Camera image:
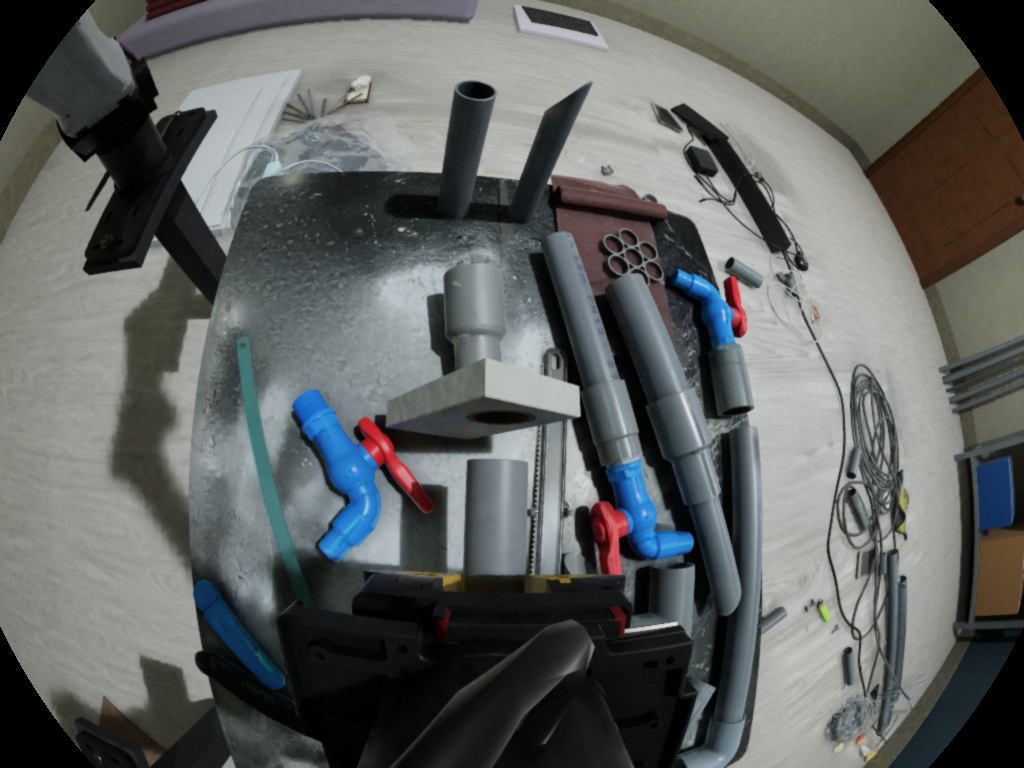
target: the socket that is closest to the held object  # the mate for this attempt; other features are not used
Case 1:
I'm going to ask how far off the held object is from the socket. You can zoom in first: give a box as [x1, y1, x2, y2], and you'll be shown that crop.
[310, 370, 620, 680]
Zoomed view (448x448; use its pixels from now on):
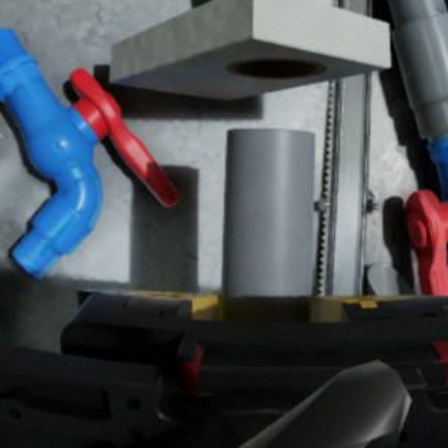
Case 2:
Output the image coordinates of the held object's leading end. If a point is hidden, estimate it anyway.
(271, 132)
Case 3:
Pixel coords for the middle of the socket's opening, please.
(276, 69)
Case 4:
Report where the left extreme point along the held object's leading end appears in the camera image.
(226, 130)
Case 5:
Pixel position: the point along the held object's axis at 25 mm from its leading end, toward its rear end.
(268, 212)
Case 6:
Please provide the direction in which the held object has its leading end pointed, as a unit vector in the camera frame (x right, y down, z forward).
[0.03, -0.96, 0.28]
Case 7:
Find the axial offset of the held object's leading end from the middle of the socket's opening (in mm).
22.5
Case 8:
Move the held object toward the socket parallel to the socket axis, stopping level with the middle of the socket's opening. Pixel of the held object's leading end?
(271, 61)
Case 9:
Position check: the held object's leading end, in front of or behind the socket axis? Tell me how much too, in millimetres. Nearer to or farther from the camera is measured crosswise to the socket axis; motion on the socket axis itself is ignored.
Can't tell exactly from this view: somewhere between 18.0 mm in front and 7.0 mm in front. A closer look or another angle would help.
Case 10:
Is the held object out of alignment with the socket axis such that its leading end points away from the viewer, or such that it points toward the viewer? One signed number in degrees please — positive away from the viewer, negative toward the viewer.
-1
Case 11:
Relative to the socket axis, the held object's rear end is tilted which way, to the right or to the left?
Left
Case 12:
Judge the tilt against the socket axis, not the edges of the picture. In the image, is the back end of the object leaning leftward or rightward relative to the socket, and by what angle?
Leftward, 2°
